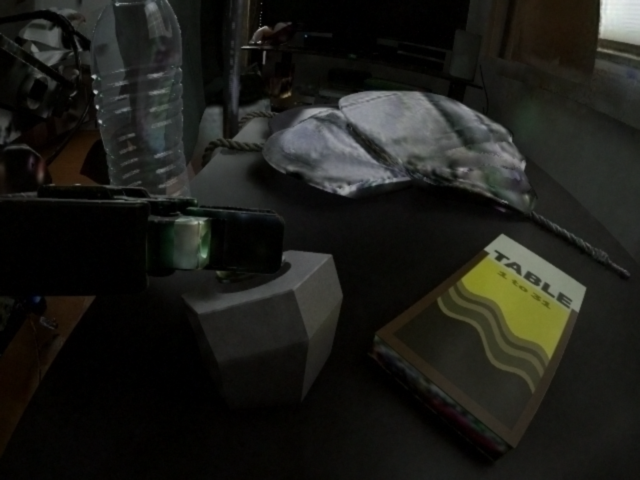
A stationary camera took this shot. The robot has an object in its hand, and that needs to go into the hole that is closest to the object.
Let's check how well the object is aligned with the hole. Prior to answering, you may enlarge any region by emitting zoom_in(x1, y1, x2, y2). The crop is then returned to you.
zoom_in(180, 190, 310, 320)
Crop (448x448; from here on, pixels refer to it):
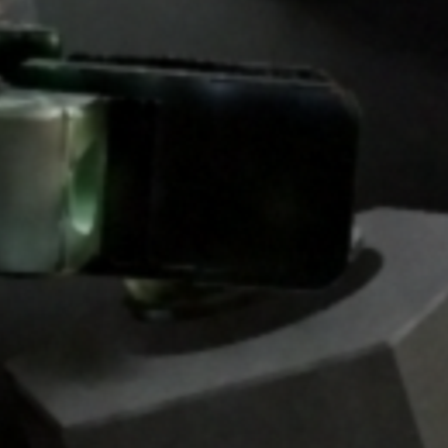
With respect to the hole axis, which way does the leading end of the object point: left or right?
left
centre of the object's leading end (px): (244, 278)
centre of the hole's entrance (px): (249, 297)
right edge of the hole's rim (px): (381, 253)
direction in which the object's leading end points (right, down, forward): [0.23, 0.95, 0.20]
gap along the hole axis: 2 mm
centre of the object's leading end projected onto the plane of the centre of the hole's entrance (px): (248, 291)
